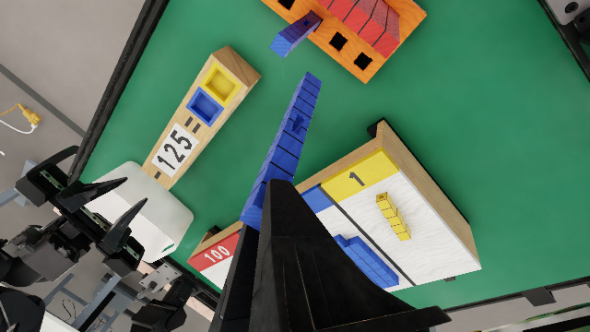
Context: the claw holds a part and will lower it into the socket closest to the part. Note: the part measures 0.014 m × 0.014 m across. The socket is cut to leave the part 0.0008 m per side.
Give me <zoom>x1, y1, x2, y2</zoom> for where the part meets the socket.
<zoom>250, 10, 370, 130</zoom>
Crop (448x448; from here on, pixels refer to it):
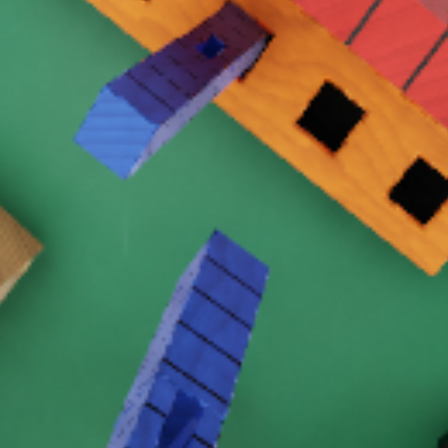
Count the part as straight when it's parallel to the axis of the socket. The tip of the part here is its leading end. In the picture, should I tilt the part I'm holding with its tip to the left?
No
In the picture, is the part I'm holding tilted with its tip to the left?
Yes
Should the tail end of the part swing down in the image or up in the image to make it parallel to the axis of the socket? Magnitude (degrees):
Up, 4 deg
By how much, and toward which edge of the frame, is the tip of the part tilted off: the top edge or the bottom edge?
4° toward the top edge
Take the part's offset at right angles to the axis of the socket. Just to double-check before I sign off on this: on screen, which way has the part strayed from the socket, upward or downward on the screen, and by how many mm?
Downward, 2.2 mm
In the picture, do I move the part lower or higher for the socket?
Move it higher in the picture.
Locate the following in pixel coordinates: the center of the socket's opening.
(330, 117)
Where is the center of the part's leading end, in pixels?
(224, 273)
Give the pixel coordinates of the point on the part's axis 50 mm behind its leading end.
(180, 392)
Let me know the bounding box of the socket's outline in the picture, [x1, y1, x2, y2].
[292, 77, 368, 157]
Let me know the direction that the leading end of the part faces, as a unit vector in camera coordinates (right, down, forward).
[0.19, -0.63, 0.75]
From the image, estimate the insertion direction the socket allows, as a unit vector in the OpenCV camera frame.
[0.27, -0.56, 0.78]
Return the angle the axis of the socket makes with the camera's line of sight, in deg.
15 deg
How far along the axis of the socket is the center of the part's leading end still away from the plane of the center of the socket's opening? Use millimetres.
Unclear from nearly end-on: probably 121 to 159 mm. A side view would help.
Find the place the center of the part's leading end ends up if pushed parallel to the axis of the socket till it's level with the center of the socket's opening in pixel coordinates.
(323, 125)
